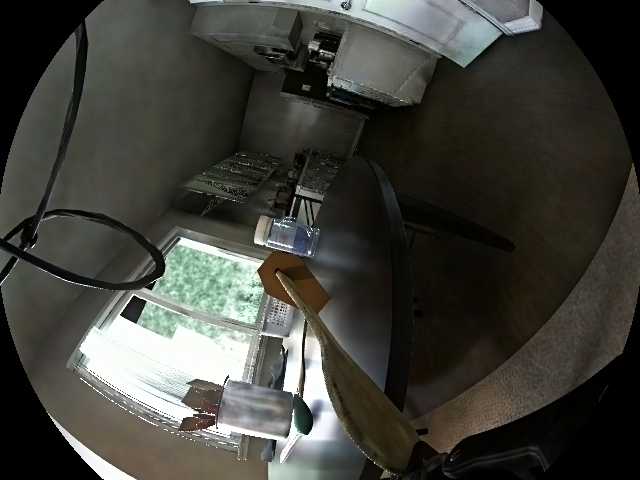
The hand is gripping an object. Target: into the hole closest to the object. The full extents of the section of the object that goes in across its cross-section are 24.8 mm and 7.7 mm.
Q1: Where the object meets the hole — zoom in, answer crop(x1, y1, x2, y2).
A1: crop(210, 230, 310, 330)
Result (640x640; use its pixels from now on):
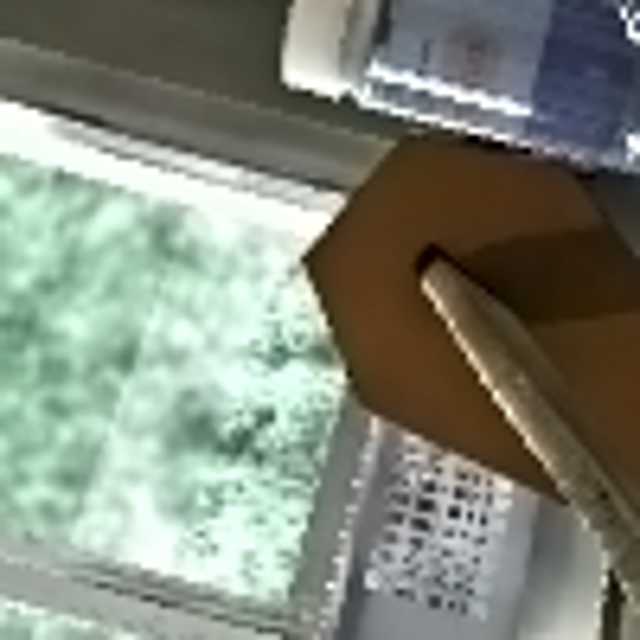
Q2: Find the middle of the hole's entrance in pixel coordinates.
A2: (461, 287)
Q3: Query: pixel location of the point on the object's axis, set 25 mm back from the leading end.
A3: (485, 327)
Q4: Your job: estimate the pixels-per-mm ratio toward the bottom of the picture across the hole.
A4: 4.1
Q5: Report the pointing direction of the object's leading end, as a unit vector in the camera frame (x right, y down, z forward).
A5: [-0.33, -0.14, 0.94]
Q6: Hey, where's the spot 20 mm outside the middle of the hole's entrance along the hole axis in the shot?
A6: (458, 299)
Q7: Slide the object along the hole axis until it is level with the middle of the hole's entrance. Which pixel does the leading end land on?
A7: (466, 293)
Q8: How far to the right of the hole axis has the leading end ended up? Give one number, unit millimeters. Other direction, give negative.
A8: 1.3
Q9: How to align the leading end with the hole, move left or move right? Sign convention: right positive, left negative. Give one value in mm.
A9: -1.3
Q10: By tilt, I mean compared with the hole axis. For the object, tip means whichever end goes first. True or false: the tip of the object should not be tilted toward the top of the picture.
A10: True
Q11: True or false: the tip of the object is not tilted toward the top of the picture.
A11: False
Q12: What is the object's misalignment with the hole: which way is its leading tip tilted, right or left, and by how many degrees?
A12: Left, 11 degrees
